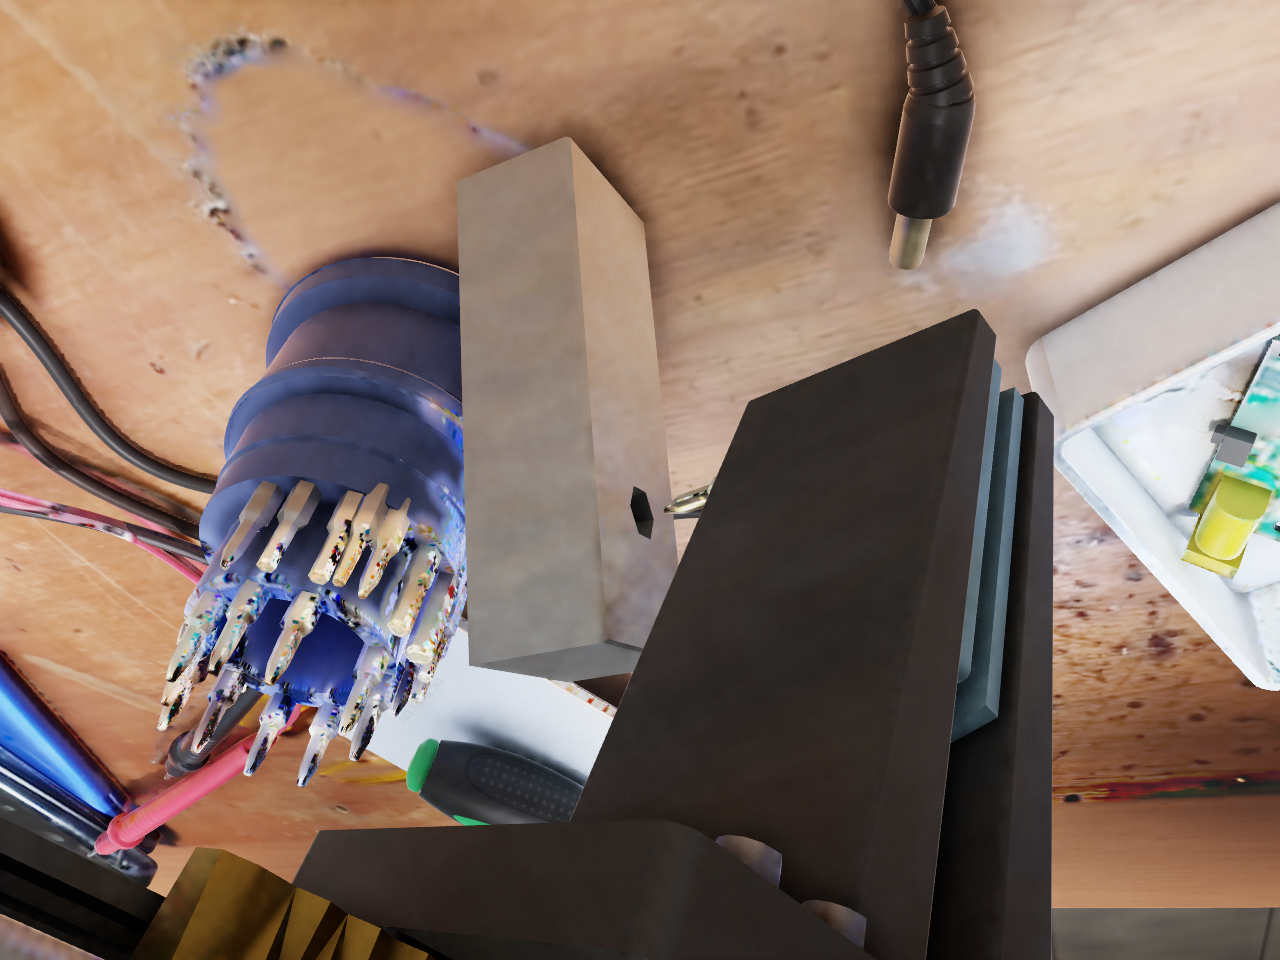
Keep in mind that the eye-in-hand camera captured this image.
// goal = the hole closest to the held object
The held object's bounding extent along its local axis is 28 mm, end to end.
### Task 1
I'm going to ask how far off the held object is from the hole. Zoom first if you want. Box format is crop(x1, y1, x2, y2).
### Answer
crop(620, 450, 770, 600)
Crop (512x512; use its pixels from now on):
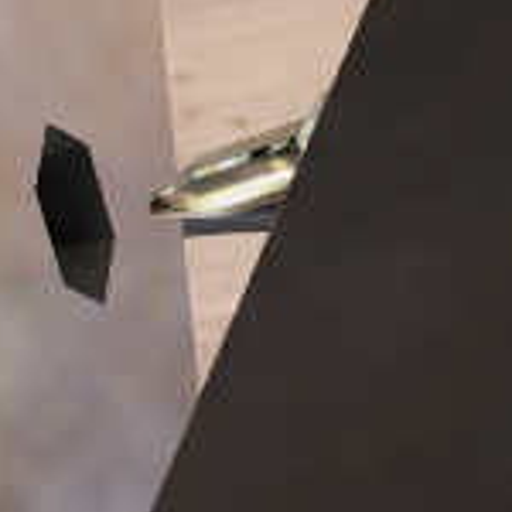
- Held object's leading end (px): (153, 207)
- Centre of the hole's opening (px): (75, 214)
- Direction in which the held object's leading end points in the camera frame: [-0.69, 0.28, 0.66]
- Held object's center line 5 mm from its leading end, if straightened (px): (267, 181)

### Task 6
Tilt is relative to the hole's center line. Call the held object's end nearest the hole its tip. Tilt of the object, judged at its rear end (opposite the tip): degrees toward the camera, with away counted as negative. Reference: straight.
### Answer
20°

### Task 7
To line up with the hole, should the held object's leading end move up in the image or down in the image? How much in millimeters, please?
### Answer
0 mm

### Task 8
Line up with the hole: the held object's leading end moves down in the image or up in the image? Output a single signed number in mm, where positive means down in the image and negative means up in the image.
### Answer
0

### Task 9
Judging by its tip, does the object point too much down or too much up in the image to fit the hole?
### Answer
down

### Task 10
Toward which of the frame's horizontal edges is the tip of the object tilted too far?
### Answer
Toward the bottom edge

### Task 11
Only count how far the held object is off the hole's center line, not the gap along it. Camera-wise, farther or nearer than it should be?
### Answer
Farther

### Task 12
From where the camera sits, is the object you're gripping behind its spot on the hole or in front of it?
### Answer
Behind
